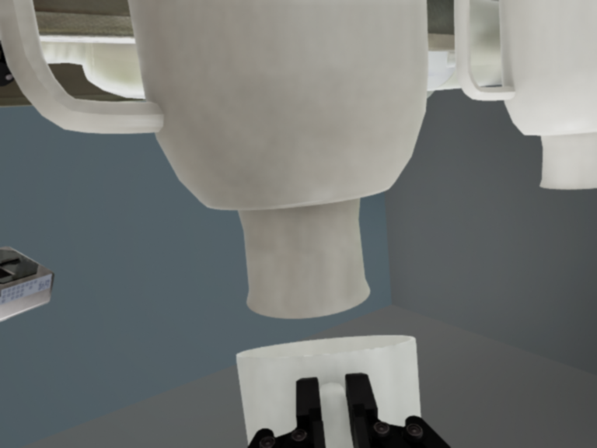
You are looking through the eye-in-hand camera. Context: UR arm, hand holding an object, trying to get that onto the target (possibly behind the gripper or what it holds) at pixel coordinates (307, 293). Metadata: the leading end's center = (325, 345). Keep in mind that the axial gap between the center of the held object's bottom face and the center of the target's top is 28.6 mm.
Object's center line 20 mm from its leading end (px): (329, 385)
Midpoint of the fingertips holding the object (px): (331, 385)
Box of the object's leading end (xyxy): [236, 335, 414, 358]
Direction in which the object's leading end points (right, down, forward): [-0.09, -0.98, 0.18]
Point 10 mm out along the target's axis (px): (309, 312)
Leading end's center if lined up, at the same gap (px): (313, 346)

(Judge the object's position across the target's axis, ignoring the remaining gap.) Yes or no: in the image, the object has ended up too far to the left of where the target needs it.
No

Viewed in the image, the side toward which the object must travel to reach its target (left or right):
Left

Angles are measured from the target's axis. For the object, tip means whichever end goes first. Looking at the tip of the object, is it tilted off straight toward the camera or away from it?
Away
